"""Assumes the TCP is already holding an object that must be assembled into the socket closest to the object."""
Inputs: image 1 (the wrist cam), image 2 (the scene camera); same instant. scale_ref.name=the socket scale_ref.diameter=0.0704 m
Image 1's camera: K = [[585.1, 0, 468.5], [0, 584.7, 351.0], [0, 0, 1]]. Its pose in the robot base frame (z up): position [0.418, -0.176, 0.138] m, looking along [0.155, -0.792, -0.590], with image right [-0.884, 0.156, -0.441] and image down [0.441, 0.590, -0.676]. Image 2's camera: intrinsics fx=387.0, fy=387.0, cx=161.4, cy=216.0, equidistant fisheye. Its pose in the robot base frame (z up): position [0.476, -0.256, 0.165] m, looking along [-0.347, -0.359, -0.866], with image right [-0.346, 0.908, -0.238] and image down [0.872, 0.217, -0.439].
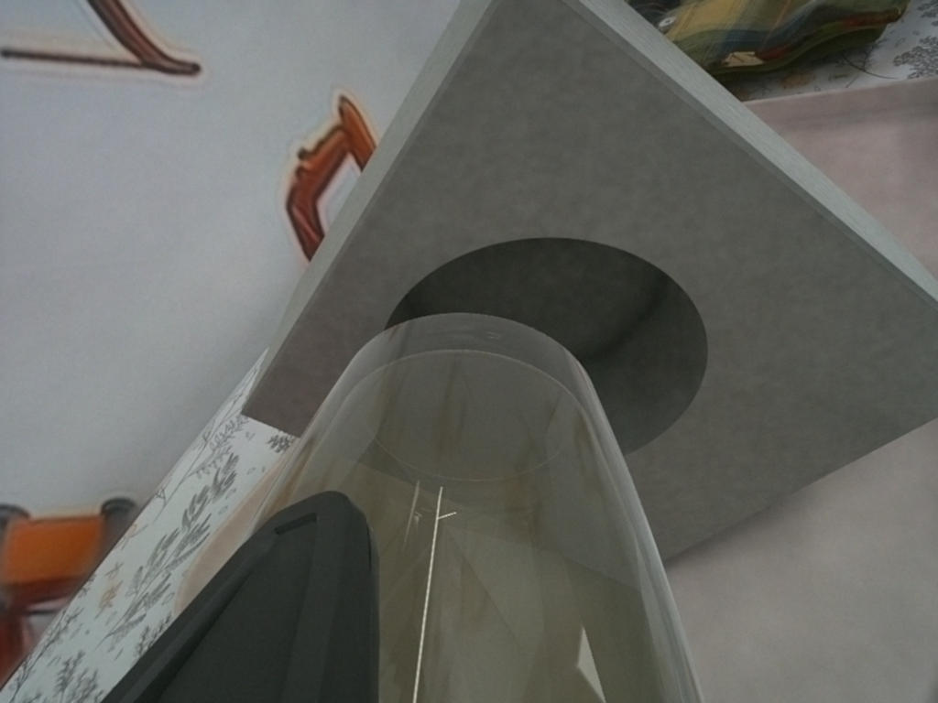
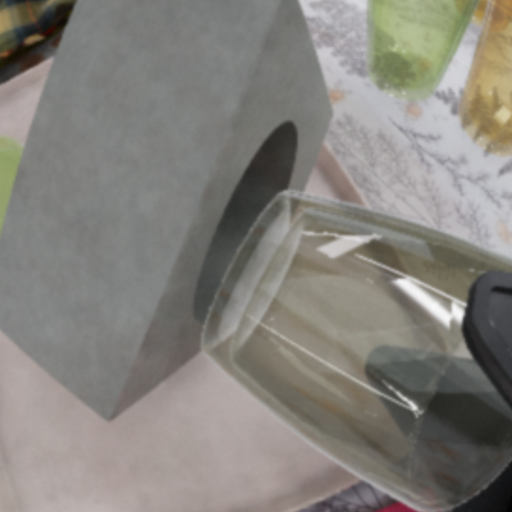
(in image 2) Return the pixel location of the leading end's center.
(249,273)
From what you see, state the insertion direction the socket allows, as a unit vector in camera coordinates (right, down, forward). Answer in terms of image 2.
[-0.81, -0.41, 0.43]
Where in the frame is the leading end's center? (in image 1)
(467,410)
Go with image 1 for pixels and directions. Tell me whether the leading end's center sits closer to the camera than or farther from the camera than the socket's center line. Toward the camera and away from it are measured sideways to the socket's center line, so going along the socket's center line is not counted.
farther
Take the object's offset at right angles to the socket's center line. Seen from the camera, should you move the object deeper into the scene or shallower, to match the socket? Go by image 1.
Shallower
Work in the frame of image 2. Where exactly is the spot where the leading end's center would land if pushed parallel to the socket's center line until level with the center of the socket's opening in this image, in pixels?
(228,262)
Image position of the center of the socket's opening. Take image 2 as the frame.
(253,226)
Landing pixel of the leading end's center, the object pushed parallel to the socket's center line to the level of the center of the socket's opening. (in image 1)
(469,386)
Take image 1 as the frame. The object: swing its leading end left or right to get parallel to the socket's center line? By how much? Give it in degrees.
left, 1°
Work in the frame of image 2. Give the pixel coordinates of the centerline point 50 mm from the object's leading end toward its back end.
(400,349)
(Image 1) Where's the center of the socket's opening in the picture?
(539,377)
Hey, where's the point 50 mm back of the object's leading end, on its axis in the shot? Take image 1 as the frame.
(445,653)
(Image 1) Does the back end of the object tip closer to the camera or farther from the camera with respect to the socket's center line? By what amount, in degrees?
closer, 1°
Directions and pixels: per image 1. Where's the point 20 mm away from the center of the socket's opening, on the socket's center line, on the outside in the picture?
(543,450)
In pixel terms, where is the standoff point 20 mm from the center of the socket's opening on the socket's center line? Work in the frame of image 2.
(309,253)
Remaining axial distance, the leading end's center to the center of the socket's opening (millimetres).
7.3 mm
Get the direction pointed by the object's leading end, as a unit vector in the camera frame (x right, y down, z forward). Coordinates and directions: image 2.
[-0.80, -0.40, 0.45]
